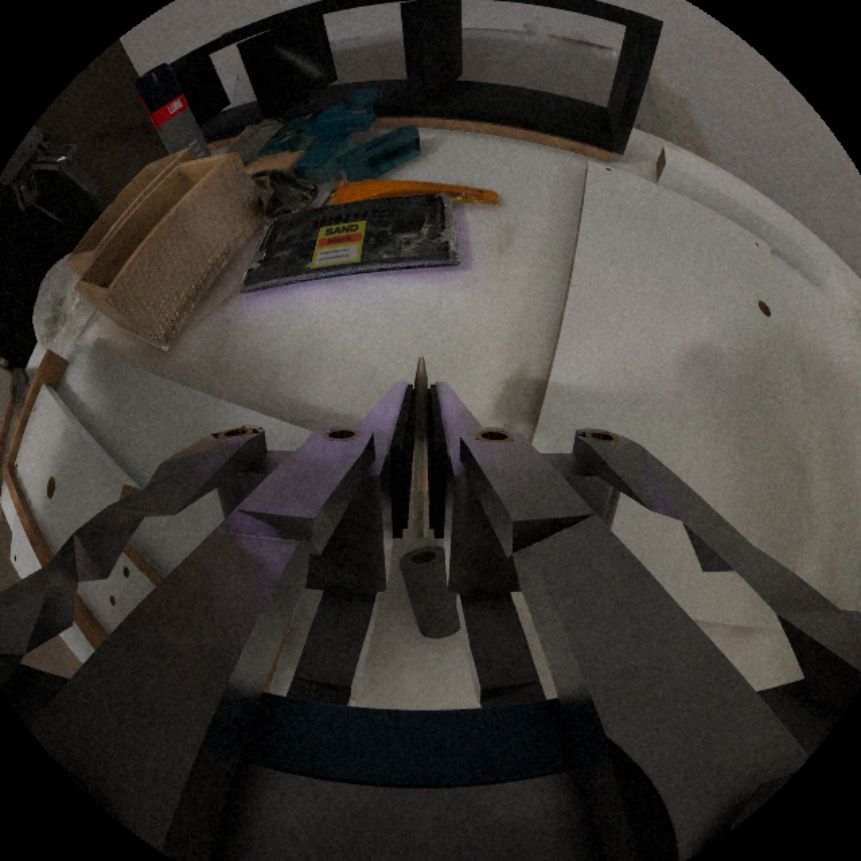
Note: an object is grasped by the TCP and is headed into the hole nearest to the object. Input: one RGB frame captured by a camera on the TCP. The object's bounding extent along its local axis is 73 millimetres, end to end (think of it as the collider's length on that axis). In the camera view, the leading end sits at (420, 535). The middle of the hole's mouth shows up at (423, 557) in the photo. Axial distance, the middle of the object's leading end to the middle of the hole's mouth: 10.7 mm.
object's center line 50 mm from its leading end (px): (420, 416)
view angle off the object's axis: 66°
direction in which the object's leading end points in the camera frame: [-0.01, 0.99, 0.11]
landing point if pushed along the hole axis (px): (425, 557)

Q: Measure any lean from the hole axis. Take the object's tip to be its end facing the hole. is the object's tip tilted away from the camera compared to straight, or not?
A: yes

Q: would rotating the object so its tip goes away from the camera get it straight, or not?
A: no
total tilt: 13°
